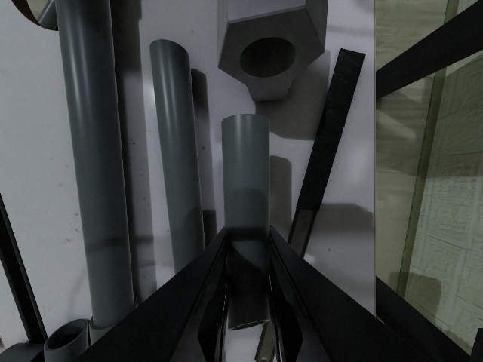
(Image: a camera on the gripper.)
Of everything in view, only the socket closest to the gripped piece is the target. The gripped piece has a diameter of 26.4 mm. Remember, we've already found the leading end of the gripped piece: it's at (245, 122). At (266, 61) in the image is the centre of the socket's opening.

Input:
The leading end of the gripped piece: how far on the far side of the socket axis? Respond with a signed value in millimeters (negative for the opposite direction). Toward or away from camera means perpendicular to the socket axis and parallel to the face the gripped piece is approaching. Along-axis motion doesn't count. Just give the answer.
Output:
1.8
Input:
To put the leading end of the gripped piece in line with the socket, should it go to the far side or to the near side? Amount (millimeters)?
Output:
1.8 mm to the near side
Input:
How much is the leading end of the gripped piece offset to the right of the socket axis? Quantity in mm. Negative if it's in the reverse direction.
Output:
-10.8
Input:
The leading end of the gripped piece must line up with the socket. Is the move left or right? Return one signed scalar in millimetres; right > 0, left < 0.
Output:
10.8
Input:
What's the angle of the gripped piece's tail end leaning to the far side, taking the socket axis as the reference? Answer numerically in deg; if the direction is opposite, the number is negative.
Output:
-1
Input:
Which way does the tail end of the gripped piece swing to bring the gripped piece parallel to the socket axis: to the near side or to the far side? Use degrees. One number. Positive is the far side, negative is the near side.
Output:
1
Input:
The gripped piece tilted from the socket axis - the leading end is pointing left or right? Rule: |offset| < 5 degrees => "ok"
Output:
ok
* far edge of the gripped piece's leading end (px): (246, 128)
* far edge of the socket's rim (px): (264, 77)
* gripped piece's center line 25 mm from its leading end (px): (246, 168)
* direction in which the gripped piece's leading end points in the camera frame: [-0.02, -0.99, -0.10]
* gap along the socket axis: 29.1 mm
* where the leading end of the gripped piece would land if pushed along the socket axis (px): (245, 64)
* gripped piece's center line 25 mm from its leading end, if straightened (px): (245, 168)
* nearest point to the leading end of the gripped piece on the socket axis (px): (265, 121)
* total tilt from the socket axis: 2 degrees
